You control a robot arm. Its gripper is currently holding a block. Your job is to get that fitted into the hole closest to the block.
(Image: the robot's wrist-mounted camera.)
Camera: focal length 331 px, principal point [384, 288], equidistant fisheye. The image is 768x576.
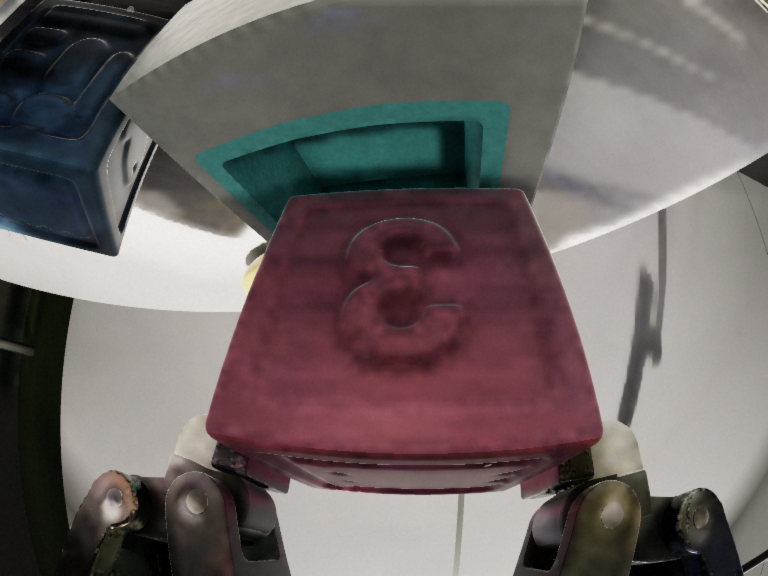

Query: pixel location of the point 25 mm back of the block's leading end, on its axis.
[408, 352]
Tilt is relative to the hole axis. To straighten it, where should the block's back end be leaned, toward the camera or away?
It should be leaned away from the camera.
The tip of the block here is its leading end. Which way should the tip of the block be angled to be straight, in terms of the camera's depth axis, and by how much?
Toward the camera, 23°
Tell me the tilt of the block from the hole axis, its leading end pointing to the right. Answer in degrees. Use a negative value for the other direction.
+2
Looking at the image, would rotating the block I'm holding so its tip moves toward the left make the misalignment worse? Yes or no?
No
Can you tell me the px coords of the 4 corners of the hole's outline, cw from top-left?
[215, 160], [483, 115], [473, 247], [312, 257]
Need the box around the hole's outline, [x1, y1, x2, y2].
[215, 115, 483, 257]
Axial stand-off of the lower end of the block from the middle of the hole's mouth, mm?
14.8 mm
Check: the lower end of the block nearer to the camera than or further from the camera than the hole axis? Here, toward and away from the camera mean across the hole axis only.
further
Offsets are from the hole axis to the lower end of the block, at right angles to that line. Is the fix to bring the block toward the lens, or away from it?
Toward the lens, 7.5 mm.
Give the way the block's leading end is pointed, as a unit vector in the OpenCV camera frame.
[0.06, -0.76, 0.65]
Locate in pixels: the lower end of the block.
[409, 270]
